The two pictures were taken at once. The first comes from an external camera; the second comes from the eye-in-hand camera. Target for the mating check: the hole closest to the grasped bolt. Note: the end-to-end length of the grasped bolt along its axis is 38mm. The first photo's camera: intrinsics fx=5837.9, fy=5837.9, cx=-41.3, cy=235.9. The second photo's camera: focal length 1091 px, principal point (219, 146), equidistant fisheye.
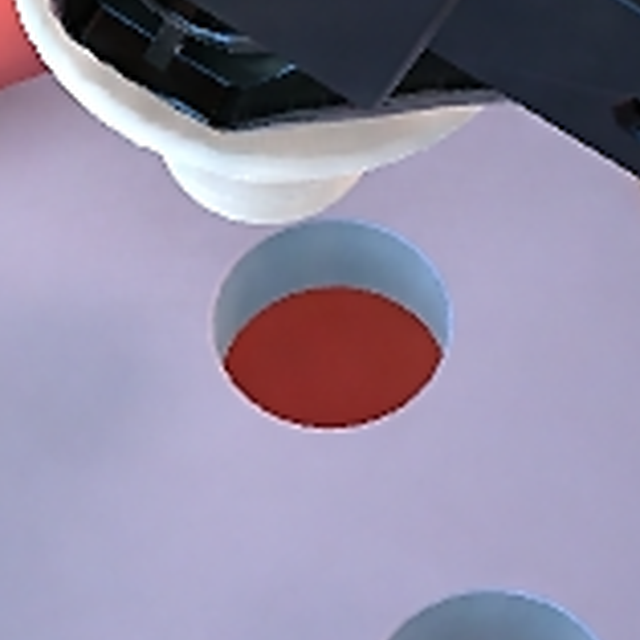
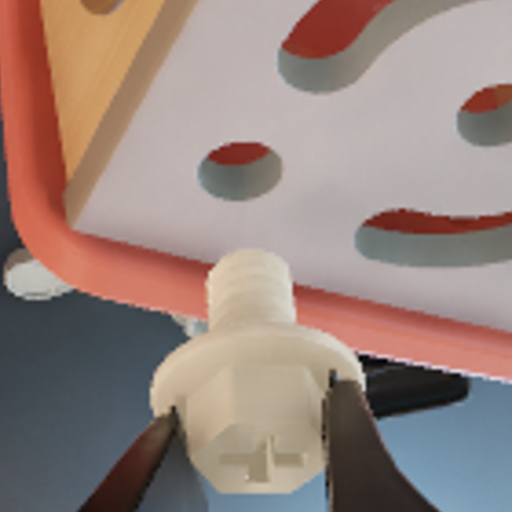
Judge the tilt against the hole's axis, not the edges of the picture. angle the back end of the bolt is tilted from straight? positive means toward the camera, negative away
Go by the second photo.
+4.8°

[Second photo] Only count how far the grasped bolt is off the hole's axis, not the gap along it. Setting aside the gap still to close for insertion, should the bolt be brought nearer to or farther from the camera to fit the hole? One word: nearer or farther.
nearer

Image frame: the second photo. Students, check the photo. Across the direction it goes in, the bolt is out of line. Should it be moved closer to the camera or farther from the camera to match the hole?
Closer

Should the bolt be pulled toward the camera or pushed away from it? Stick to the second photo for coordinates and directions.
pulled

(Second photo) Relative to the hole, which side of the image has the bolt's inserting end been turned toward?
Right

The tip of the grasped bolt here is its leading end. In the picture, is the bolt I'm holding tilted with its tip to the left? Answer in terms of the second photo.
No

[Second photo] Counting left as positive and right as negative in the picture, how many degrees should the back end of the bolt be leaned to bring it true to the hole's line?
-1.6°
